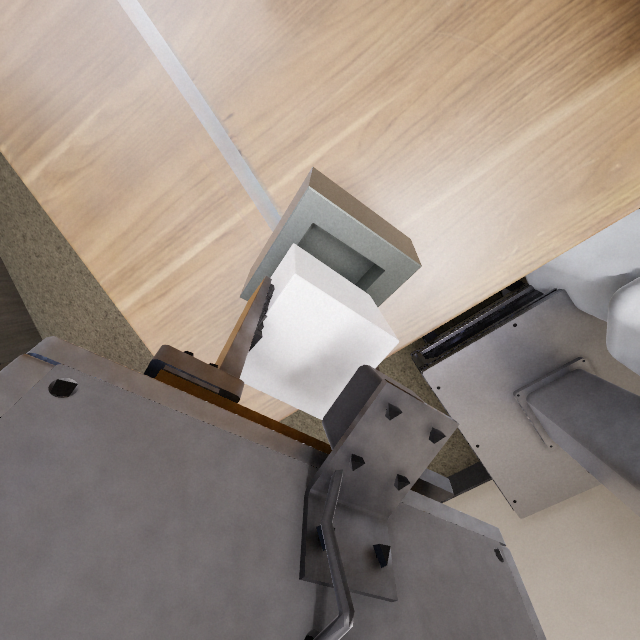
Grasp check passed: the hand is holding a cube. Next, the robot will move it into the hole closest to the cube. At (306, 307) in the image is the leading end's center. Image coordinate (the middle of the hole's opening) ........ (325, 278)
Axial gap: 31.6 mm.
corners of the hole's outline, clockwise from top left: (312, 222), (385, 270), (334, 322), (268, 286)
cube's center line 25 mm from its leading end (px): (308, 323)
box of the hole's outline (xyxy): [268, 222, 385, 322]
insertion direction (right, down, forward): [0.04, -0.67, 0.75]
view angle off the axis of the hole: 34°
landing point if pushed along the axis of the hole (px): (309, 281)
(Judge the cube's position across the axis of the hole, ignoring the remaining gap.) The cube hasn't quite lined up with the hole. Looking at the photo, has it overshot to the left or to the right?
It has overshot to the left.
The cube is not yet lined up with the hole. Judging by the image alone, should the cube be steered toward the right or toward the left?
Toward the right
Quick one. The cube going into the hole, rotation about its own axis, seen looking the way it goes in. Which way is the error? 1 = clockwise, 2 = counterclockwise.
1
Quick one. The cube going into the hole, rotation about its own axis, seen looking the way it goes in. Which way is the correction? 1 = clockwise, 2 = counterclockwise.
2
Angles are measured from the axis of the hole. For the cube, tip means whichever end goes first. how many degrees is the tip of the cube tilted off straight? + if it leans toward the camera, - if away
-16°
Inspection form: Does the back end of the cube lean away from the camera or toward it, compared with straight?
The back end leans 16° toward the camera.
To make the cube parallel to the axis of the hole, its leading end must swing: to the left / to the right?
right
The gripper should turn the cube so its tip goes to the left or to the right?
So the tip goes to the right.
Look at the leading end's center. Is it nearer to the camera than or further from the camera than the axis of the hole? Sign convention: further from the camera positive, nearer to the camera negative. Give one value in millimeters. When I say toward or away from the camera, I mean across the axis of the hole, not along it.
3.9
